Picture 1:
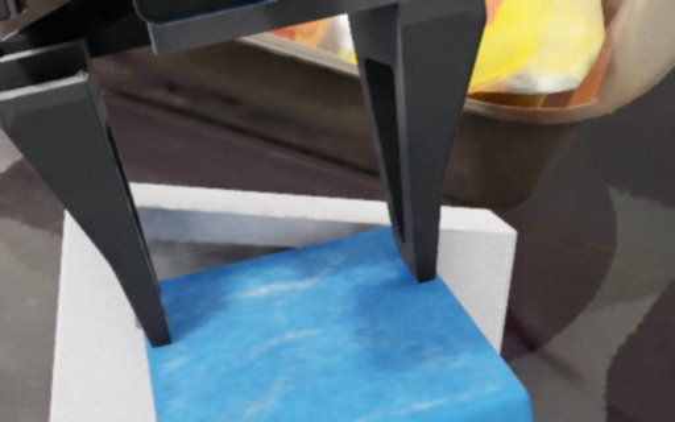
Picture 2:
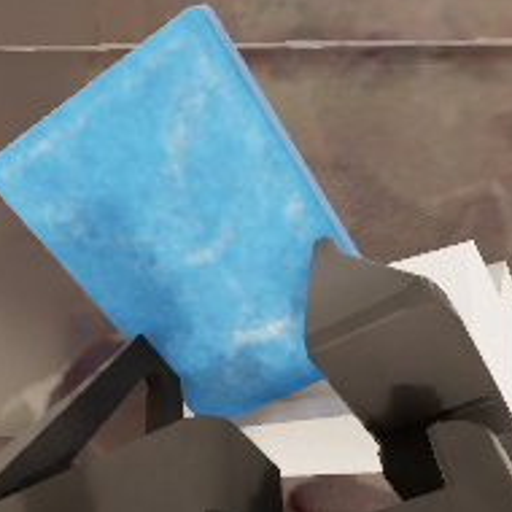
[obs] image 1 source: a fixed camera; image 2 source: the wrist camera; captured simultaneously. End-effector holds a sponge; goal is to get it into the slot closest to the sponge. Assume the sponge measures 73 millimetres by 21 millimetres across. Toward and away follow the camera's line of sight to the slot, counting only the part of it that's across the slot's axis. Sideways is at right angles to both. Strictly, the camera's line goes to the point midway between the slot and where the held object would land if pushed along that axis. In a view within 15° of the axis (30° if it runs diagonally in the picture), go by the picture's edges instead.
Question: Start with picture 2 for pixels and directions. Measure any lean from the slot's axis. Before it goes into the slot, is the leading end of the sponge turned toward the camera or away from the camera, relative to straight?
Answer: toward

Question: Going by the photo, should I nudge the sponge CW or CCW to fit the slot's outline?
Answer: Nudge it 18° CW.

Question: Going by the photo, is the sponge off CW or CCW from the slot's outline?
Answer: It's off 18° CCW.

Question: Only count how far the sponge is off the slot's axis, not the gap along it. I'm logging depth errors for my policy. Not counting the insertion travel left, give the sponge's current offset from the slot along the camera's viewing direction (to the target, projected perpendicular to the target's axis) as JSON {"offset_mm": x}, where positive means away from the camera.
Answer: {"offset_mm": -2.3}

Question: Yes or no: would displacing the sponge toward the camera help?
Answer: No

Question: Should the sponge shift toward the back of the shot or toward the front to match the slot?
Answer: Toward the back
